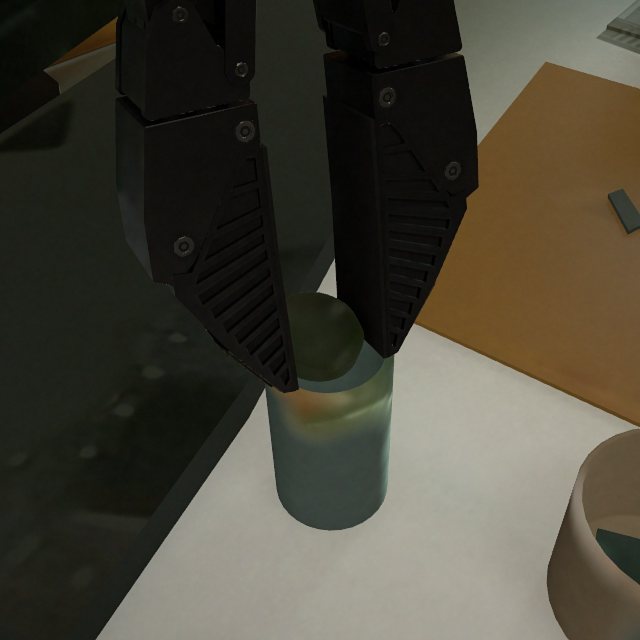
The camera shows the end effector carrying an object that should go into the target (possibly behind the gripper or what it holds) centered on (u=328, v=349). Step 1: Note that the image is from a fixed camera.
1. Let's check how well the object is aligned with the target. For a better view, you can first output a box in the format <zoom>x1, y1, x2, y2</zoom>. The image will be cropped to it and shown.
<zoom>190, 240, 460, 510</zoom>
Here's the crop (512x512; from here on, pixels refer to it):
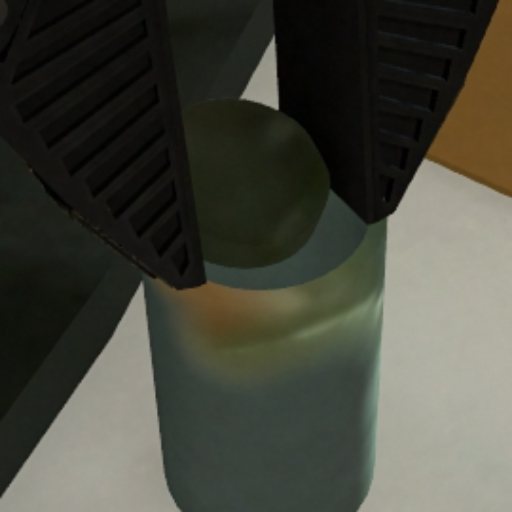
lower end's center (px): (232, 194)
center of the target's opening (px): (261, 207)
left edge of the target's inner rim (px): (151, 211)
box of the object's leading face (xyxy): [144, 124, 318, 270]
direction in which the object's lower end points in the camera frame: [-0.22, 0.60, 0.77]
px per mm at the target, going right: 6.6
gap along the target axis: 7.2 mm

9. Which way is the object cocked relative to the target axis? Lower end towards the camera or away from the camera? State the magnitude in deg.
away, 8.8 degrees

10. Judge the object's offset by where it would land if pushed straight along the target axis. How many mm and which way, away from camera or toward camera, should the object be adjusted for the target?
4.1 mm away from the camera.

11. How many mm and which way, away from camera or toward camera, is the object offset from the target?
4.1 mm toward the camera.

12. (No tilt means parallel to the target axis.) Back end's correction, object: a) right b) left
b

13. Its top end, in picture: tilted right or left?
right
